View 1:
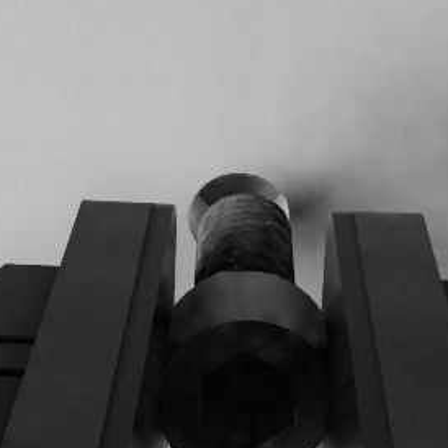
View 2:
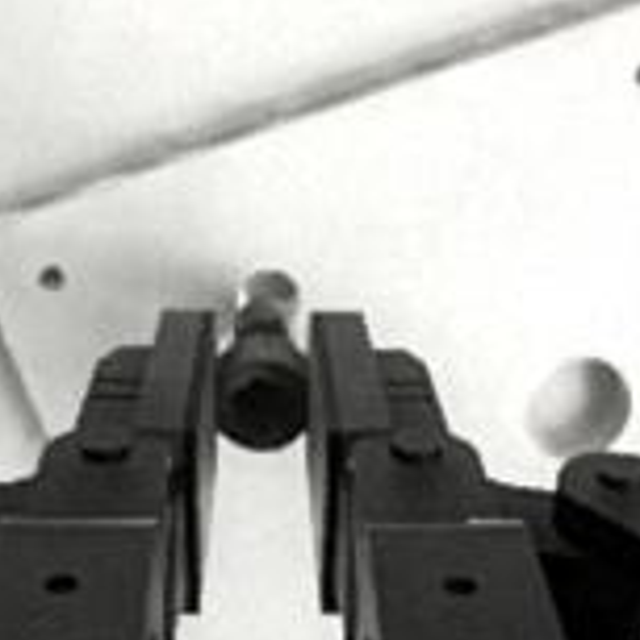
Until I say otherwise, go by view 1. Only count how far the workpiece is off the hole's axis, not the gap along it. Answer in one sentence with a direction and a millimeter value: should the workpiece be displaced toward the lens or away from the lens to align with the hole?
It should be displaced 1.5 mm away from the lens.
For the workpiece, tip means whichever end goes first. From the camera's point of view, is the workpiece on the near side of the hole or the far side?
The near side.
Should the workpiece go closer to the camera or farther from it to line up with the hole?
Farther
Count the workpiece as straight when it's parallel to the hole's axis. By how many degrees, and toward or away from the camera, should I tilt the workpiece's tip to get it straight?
3 degrees, toward the camera.
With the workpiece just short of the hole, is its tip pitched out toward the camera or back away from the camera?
Back away from the camera
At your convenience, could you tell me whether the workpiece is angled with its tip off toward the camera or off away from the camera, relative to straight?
Away
